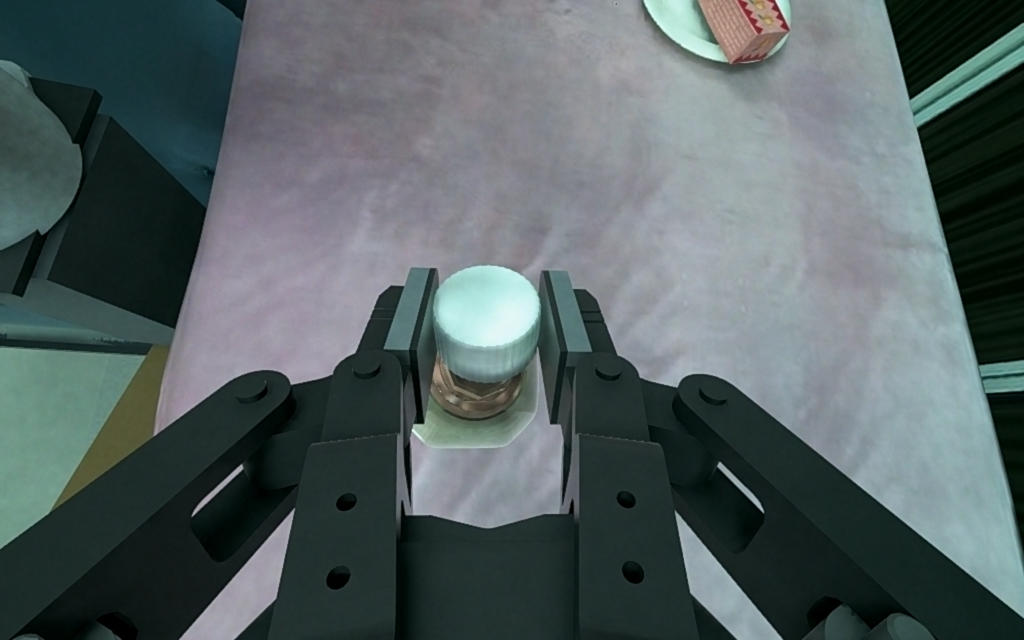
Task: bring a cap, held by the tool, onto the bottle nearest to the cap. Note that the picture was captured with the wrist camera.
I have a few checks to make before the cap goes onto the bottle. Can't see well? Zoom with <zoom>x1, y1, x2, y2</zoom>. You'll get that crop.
<zoom>390, 240, 580, 430</zoom>
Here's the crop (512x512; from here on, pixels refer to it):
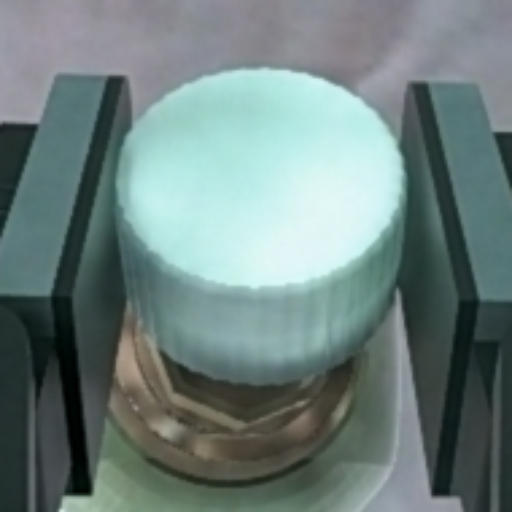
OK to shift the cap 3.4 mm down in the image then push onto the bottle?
No. Tilt the cap's back end 7° right and 24° down in the image, pivoting on its leading end. Then make that move, and slide it straight on.
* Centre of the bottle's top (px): (248, 320)
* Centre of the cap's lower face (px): (262, 267)
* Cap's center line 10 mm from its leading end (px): (261, 208)
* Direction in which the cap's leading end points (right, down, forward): [-0.03, 0.62, 0.79]
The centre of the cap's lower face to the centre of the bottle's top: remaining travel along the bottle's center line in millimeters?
Can't tell exactly when looking along the axis: probably 7 to 22 mm. A look from the side would help.
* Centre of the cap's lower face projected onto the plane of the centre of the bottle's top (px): (248, 291)
